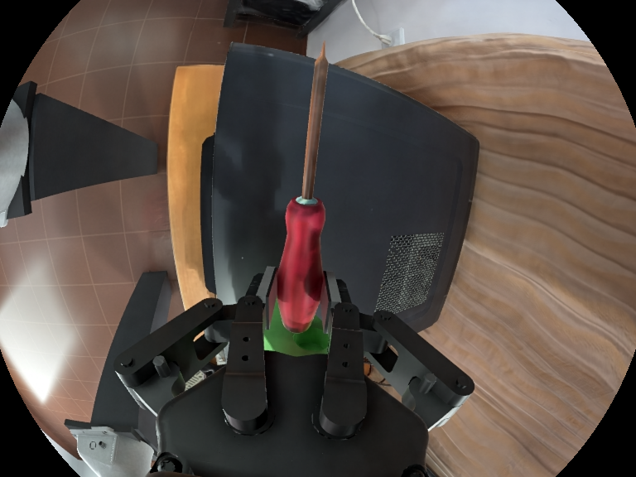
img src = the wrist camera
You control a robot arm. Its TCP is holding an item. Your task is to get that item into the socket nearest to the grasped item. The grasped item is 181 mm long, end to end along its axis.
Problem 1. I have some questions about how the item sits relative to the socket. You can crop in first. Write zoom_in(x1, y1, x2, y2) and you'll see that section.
zoom_in(240, 160, 440, 360)
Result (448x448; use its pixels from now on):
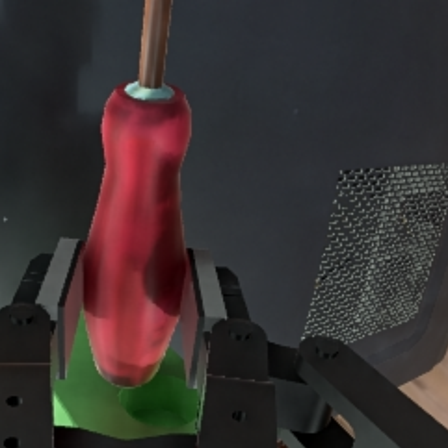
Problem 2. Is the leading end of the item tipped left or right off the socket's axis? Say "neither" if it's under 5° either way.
neither
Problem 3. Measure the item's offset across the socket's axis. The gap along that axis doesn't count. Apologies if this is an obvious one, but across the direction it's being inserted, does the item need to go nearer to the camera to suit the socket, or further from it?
nearer
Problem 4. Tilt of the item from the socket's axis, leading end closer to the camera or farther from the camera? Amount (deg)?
14° farther
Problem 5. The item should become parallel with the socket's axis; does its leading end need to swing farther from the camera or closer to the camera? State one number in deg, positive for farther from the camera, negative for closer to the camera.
-14
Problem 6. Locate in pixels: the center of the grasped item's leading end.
(126, 371)
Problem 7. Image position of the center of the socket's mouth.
(161, 399)
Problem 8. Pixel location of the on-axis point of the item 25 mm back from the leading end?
(130, 320)
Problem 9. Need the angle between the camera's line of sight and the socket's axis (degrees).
50
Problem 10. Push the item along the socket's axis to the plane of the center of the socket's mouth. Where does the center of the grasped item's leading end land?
(125, 381)
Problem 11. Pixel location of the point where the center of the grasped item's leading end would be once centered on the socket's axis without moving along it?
(163, 388)
